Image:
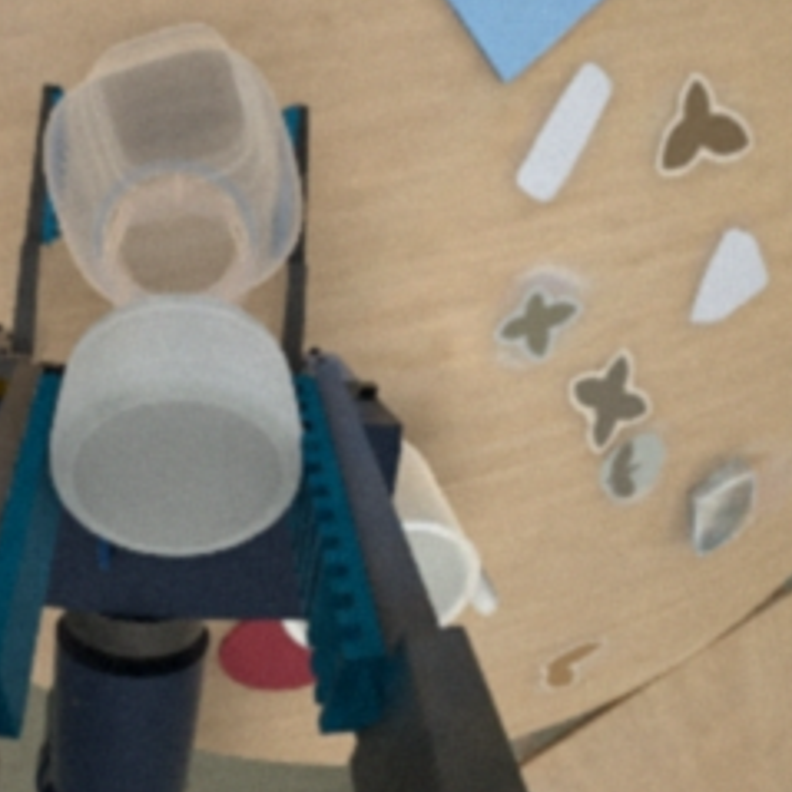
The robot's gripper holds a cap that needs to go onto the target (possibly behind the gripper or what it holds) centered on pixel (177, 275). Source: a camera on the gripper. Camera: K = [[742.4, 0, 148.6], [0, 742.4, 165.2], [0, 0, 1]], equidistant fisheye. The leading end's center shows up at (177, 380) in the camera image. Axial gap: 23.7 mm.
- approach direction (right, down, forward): [0.03, -0.23, 0.97]
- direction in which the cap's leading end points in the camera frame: [0.03, -0.33, 0.94]
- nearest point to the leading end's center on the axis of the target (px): (179, 336)
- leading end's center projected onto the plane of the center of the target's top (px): (176, 314)
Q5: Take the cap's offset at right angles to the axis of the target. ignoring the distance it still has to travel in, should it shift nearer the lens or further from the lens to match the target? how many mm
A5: nearer the lens, 7.4 mm
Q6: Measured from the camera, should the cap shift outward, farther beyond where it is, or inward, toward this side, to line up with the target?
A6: Inward
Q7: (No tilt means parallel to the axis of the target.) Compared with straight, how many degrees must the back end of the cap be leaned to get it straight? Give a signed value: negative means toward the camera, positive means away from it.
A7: -5.9°
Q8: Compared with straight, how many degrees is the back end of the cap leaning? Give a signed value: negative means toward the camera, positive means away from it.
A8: +5.9°
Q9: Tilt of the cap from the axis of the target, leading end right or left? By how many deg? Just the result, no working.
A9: right, 0.3 deg
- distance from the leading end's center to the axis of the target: 7.4 mm
